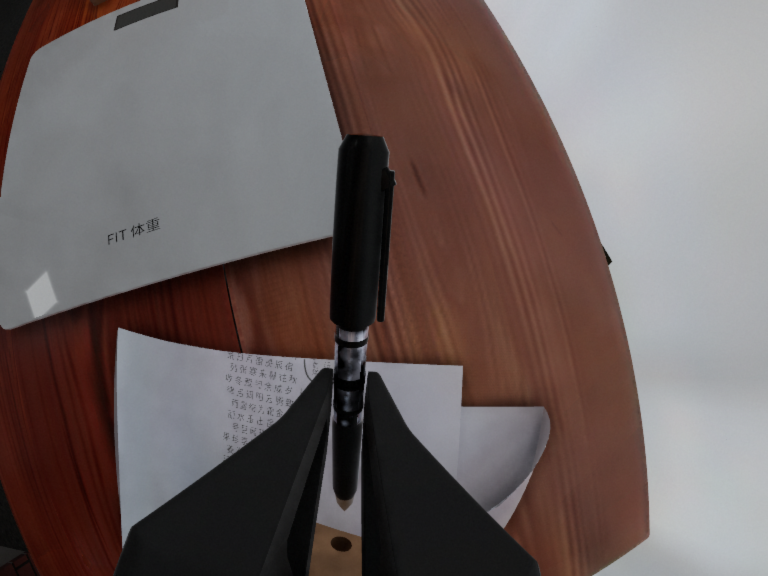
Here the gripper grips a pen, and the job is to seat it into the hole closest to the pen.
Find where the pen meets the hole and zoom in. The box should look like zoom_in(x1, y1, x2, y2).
zoom_in(250, 436, 390, 576)
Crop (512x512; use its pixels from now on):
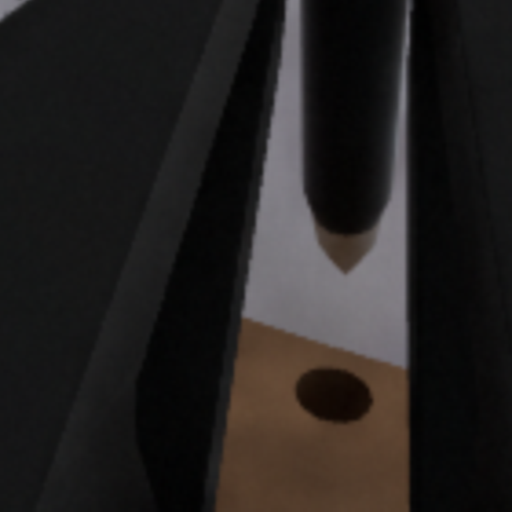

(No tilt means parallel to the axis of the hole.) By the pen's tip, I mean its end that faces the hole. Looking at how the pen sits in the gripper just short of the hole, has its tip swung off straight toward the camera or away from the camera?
Its tip has swung 17° away from the camera.

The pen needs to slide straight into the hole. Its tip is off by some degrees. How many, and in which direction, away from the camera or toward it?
17 degrees, away from the camera.

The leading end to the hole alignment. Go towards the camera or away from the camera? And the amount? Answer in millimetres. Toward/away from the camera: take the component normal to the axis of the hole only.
away, 0.7 mm

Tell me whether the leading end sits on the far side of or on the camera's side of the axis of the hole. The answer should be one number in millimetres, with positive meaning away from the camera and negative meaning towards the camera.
-0.7

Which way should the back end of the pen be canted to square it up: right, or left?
It should be canted right.

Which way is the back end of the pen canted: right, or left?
It's canted left.
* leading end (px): (345, 275)
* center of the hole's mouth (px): (333, 394)
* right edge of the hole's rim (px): (372, 404)
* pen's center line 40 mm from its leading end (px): (351, 63)
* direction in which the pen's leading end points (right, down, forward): [-0.09, 0.91, 0.41]

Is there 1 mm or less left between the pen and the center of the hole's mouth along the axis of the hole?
no
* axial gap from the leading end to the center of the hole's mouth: 22.1 mm
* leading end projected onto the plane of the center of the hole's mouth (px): (313, 393)
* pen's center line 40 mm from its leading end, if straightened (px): (418, 1)
